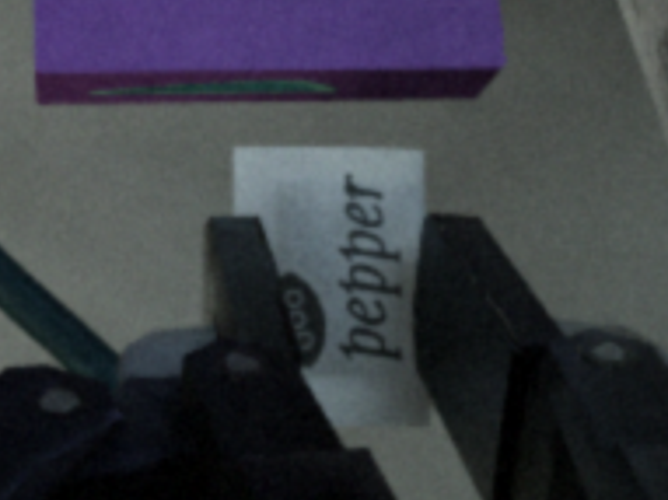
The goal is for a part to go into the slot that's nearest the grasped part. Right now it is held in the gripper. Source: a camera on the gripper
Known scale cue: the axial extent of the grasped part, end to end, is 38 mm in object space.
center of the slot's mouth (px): [214, 87]
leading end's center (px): [329, 148]
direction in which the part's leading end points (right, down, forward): [0.00, -0.99, 0.14]
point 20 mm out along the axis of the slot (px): [223, 231]
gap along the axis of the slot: 6.4 mm
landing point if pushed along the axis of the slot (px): [326, 104]
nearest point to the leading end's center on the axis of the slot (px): [217, 132]
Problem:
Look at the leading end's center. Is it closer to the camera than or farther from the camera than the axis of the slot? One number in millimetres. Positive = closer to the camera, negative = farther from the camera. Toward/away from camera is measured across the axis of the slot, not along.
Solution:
-9.9
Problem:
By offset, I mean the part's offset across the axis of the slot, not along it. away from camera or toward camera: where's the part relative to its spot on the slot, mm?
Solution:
away from camera, 9.9 mm
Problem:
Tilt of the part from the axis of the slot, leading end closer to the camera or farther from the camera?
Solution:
closer
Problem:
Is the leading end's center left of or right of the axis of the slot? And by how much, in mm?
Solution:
right, 14.9 mm
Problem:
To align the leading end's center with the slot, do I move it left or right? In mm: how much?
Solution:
left, 14.9 mm
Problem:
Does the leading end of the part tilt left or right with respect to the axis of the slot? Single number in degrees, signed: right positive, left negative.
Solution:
3
